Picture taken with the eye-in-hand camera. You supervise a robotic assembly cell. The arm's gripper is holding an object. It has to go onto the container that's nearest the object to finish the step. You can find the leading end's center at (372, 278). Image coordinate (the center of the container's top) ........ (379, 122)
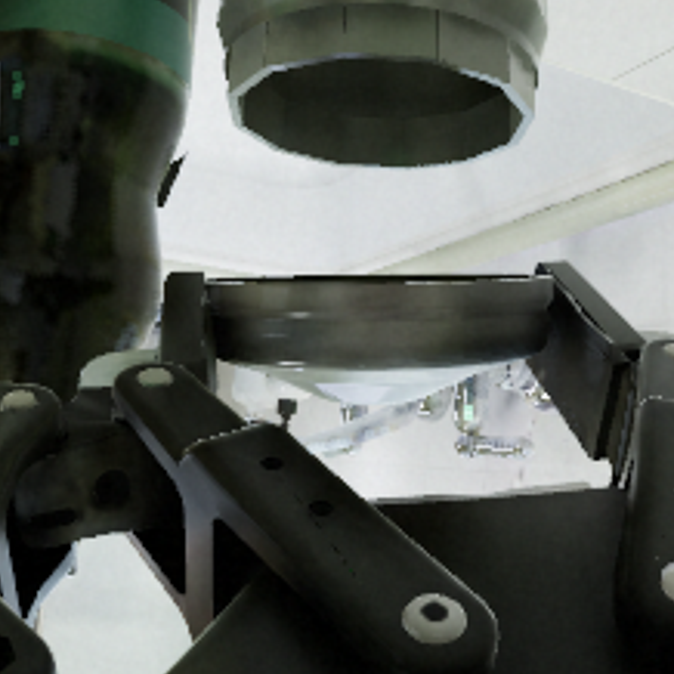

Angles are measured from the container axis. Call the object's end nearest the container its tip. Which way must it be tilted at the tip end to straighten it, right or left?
right
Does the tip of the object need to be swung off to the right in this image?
Yes.
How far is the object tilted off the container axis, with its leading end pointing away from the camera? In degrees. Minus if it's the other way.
-13
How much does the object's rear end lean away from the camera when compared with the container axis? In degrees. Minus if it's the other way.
13
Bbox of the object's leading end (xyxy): [192, 273, 552, 284]
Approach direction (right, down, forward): [0.12, -0.96, 0.25]
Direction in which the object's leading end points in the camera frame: [-0.01, -1.00, 0.05]
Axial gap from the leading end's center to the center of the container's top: 31.3 mm
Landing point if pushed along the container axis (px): (382, 122)
